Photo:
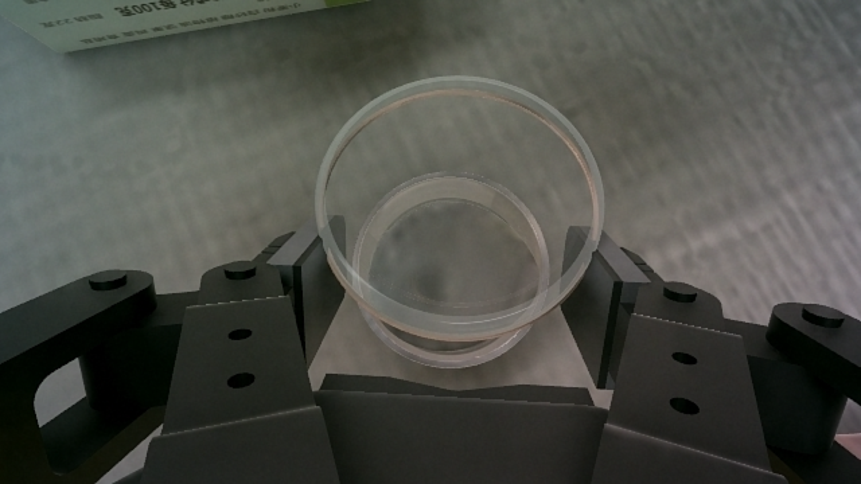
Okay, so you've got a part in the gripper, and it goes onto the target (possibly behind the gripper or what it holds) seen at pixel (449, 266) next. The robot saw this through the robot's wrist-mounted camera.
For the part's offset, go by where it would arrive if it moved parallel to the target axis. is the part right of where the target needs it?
yes
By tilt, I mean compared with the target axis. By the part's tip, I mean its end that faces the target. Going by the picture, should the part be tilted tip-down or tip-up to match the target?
tip-up
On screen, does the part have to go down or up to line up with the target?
Down
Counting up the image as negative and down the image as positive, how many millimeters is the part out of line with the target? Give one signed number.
-10.9 mm
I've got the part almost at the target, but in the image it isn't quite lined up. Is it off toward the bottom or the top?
top
